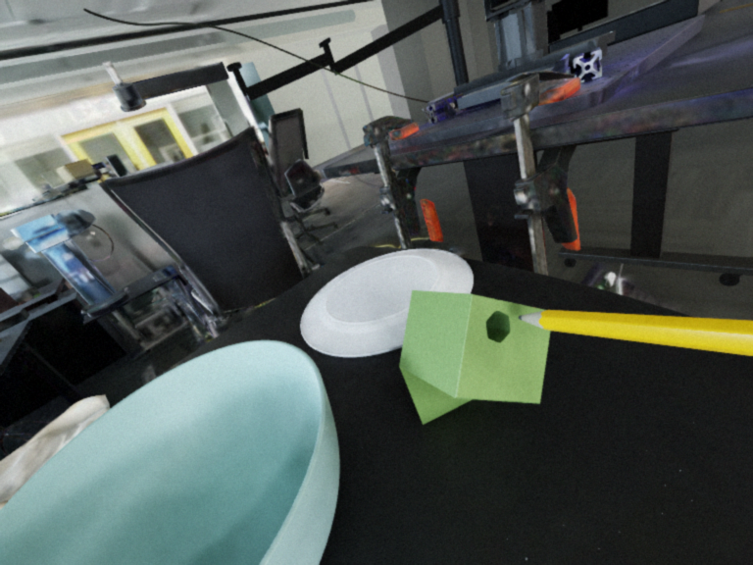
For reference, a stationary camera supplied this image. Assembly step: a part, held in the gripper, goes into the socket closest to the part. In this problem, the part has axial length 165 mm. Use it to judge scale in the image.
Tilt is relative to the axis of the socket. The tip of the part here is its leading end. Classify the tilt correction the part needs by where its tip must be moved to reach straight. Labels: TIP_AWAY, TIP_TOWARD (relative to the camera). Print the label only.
TIP_TOWARD

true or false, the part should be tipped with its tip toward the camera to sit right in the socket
true

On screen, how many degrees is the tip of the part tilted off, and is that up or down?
2.0°, down

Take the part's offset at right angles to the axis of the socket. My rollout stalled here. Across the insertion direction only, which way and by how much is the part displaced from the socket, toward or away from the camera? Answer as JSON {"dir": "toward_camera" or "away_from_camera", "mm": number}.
{"dir": "away_from_camera", "mm": 6.4}

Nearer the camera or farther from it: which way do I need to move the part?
Nearer the camera.

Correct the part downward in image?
Yes

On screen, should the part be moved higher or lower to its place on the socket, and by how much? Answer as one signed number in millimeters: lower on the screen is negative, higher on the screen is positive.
-5.3 mm

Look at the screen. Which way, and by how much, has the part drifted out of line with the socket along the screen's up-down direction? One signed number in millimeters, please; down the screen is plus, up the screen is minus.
-5.3 mm
